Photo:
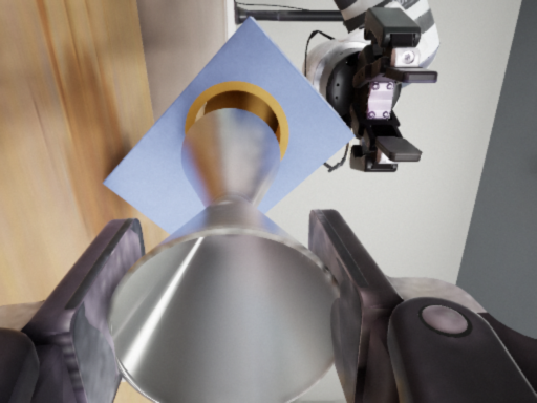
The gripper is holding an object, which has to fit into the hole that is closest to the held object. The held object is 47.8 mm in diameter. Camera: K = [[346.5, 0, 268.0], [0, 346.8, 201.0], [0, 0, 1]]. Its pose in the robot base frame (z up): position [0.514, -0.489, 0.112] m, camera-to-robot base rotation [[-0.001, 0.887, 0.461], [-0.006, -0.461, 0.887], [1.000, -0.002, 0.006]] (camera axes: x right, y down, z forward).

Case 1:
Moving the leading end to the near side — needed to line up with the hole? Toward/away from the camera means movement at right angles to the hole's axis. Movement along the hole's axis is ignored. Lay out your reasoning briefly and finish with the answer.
Leading end at (231, 158), hole at (237, 135)
Gap along the axis ≈ 31.9 mm
Pushed straight in, it lands at (236, 138)
Its miss has a component of 3.5 px to the far side
Scale that way ≈ 1.71 px/mm
Offset = 3.5 / 1.71 = 2.0 mm
Answer: Yes
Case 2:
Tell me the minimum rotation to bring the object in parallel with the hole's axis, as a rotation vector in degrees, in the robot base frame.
[5, 0, 5]
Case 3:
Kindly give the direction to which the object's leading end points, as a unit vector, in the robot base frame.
[0.08, 0.99, -0.09]
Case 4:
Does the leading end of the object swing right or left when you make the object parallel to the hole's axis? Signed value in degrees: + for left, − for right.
-4
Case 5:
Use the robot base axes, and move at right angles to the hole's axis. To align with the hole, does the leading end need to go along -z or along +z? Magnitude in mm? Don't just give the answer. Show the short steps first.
Move right ≈ -0.1 mm, along [0.28, 0.00, 0.96]
Move to the far side ≈ -2.0 mm, along [0.96, 0.00, -0.28]
z: -0.1 × 0.96 + -2.0 × -0.28 = 0.5 mm
Answer: 0.5 mm +z
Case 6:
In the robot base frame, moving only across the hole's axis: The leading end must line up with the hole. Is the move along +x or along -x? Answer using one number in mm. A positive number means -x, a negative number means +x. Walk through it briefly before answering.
Move right ≈ -0.1 mm, along [0.28, 0.00, 0.96]
Move to the far side ≈ -2.0 mm, along [0.96, 0.00, -0.28]
x: -0.1 × 0.28 + -2.0 × 0.96 = -1.9 mm
Answer: +1.9
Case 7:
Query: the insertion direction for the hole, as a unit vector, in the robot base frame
[0.00, 1.00, 0.00]
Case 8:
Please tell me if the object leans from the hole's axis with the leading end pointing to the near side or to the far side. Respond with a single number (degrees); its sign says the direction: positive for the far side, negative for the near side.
+6
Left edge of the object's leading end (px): (181, 146)
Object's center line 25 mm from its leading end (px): (231, 174)
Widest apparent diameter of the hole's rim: 88 px
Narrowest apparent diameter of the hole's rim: 84 px
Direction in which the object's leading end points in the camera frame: [-0.10, -0.38, 0.92]
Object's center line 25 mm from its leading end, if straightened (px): (226, 179)
